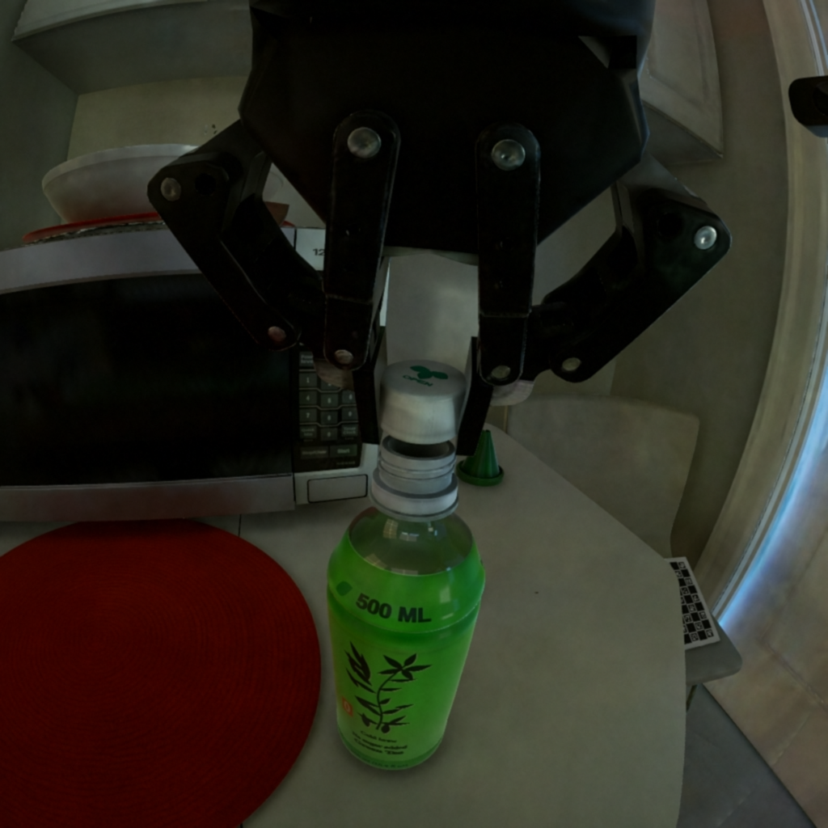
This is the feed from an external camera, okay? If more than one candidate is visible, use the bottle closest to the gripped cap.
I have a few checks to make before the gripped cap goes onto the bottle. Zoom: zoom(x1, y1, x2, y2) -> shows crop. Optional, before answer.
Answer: zoom(340, 320, 490, 470)
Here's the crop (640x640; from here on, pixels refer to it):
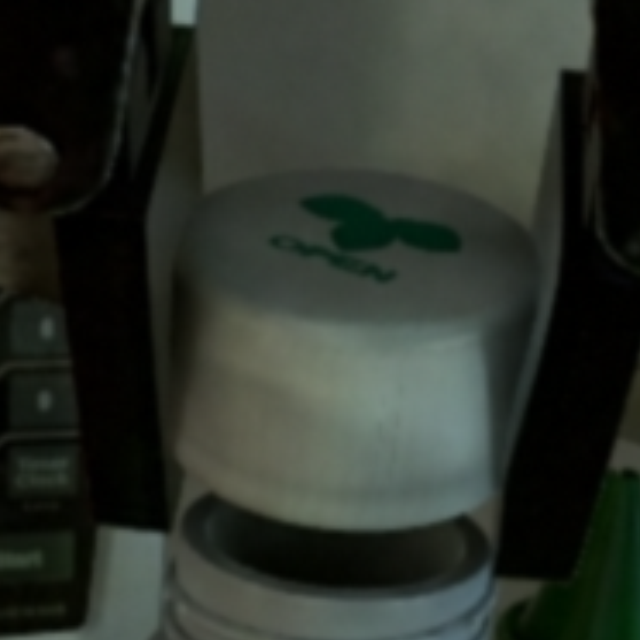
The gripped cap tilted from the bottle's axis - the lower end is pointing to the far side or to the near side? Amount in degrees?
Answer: far side, 11.9°
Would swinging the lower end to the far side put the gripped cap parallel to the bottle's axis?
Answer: no
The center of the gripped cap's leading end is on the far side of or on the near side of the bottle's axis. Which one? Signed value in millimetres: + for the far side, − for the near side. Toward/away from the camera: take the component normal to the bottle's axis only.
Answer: 4
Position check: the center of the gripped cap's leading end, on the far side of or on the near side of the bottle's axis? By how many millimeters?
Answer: far side, 4 mm
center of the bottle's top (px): (336, 531)
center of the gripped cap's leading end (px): (343, 430)
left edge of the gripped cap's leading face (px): (160, 414)
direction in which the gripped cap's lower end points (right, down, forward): [-0.07, 0.85, 0.52]
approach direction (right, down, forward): [-0.08, 0.94, 0.33]
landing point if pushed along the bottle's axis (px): (335, 513)
